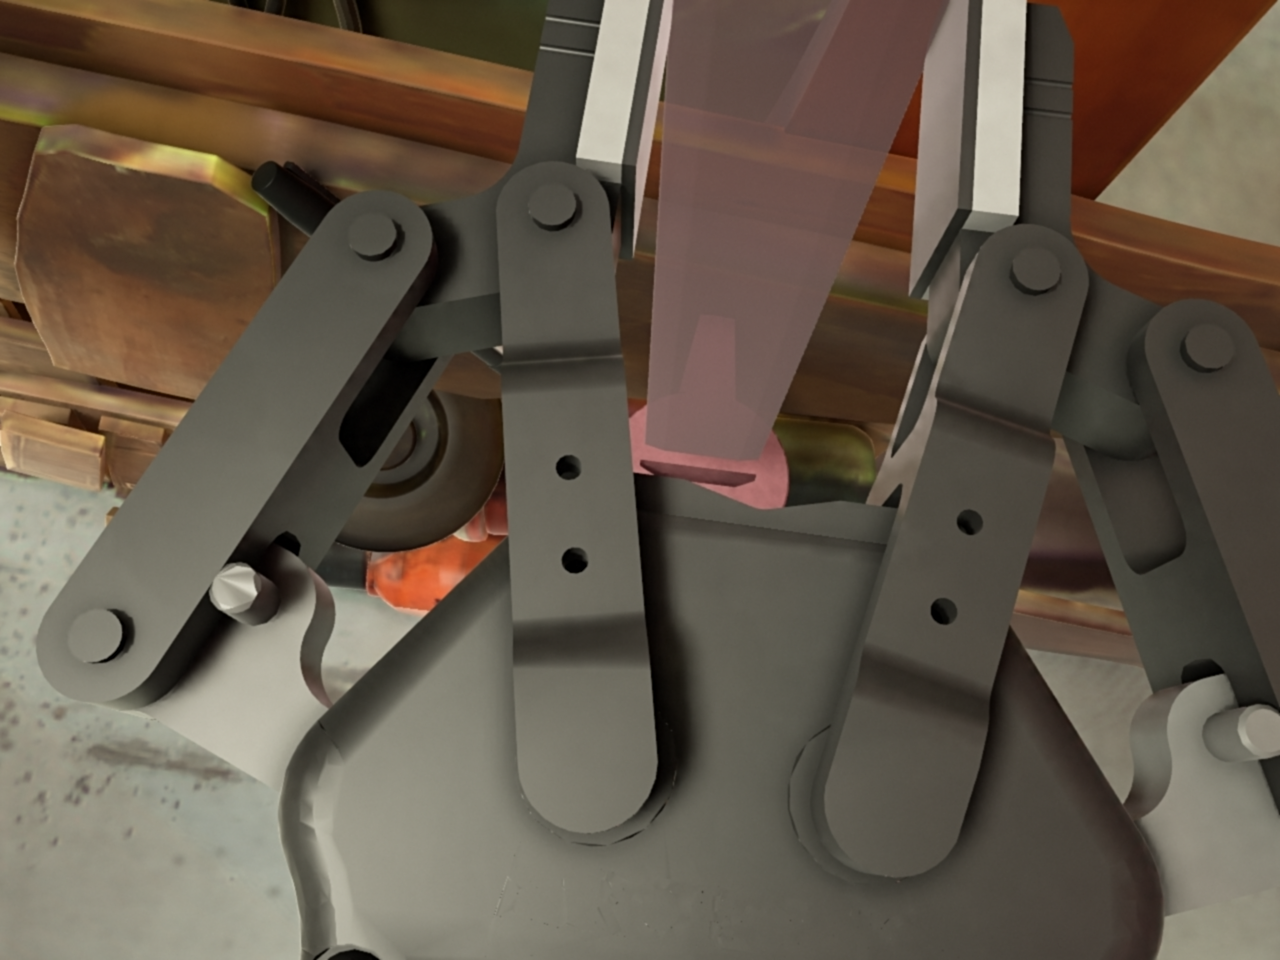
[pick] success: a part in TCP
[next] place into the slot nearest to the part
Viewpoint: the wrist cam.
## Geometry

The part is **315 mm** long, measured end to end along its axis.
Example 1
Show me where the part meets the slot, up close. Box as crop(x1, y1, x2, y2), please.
crop(430, 180, 880, 630)
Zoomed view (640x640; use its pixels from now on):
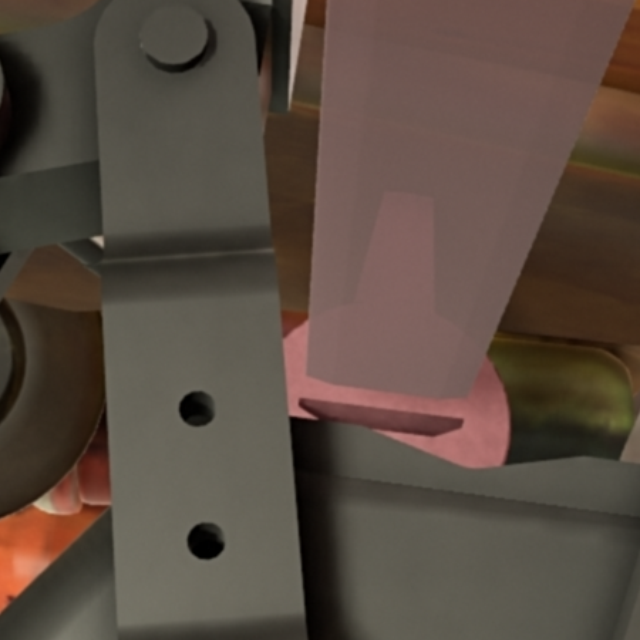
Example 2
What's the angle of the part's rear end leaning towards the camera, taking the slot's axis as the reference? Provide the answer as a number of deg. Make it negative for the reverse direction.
+5.3
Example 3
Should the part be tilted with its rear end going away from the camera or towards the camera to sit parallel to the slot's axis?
away
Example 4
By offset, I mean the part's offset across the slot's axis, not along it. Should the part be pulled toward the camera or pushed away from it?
pushed
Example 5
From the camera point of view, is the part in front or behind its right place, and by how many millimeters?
In front, 3 mm
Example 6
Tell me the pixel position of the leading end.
(386, 387)
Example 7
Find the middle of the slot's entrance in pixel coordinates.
(380, 419)
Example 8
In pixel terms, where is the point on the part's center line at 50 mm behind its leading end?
(403, 316)
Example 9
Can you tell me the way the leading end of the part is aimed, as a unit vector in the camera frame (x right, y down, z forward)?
[-0.01, 0.24, 0.97]
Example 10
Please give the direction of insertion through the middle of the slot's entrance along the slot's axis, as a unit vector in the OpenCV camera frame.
[-0.01, 0.33, 0.94]
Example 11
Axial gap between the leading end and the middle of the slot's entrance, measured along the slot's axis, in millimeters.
30 mm
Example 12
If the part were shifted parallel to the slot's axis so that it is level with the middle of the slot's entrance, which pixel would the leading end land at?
(379, 433)
